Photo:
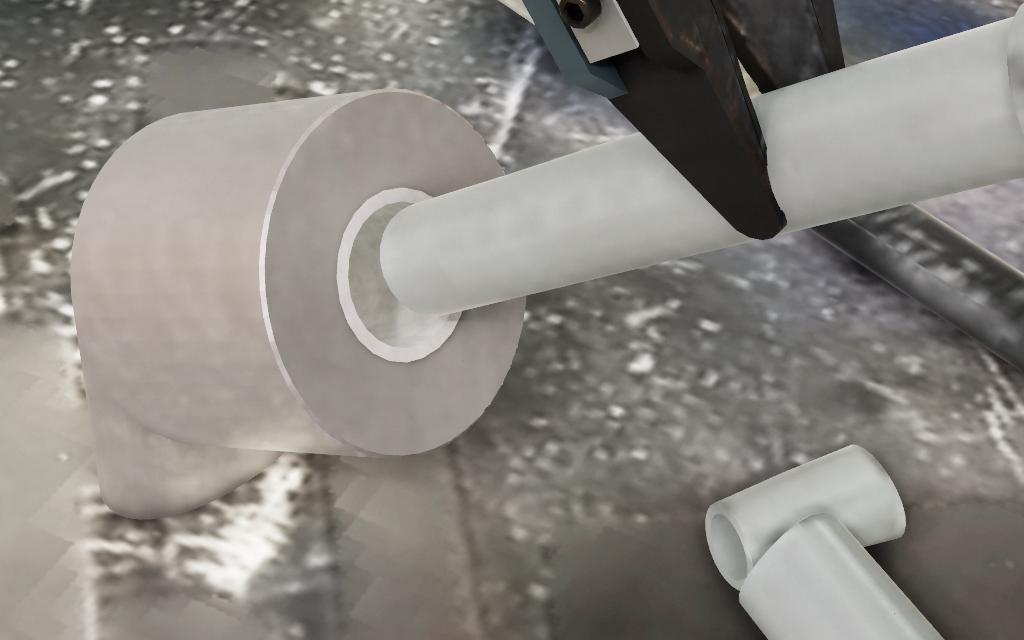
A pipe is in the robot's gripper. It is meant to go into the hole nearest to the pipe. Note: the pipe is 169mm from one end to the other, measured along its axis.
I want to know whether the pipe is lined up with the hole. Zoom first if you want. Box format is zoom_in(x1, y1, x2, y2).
zoom_in(190, 0, 750, 560)
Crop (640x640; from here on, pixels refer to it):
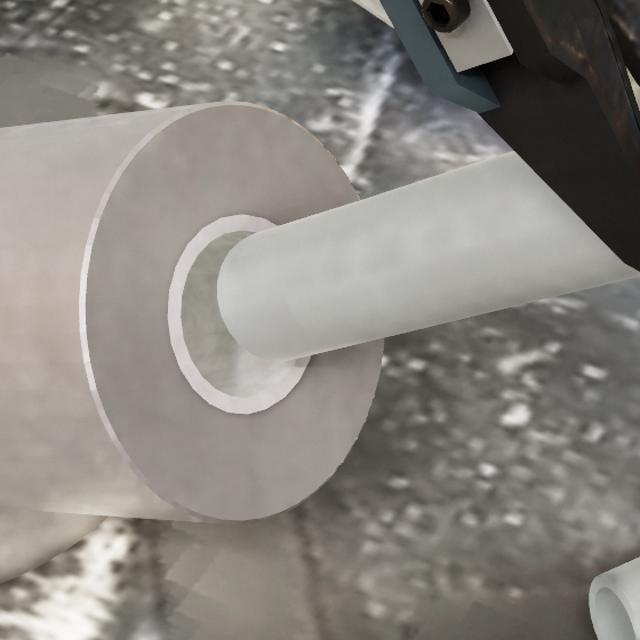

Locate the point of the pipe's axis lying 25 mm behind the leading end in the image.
[378, 266]

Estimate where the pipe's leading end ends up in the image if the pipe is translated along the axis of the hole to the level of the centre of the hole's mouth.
[253, 297]

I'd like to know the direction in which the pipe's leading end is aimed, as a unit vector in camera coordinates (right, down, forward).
[-0.66, 0.15, 0.74]

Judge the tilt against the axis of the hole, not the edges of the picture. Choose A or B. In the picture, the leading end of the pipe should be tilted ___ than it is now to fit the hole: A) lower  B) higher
B

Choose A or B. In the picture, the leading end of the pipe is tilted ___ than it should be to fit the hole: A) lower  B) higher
A

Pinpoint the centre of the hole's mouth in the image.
[245, 312]

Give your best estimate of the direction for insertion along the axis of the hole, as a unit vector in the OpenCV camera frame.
[-0.73, 0.00, 0.68]

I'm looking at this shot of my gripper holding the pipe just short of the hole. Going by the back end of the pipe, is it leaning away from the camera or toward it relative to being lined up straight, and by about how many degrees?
Toward the camera, 5°

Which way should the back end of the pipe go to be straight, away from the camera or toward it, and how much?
Away from the camera, 5 degrees.

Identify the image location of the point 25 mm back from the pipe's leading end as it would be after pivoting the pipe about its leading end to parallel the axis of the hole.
[391, 292]

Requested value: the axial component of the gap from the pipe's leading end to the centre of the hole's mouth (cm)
0.4

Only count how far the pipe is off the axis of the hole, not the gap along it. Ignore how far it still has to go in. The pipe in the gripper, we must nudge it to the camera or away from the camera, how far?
To the camera, 2 mm.

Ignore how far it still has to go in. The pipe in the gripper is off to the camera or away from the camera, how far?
Away from the camera, 2 mm.

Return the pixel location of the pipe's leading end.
[271, 296]
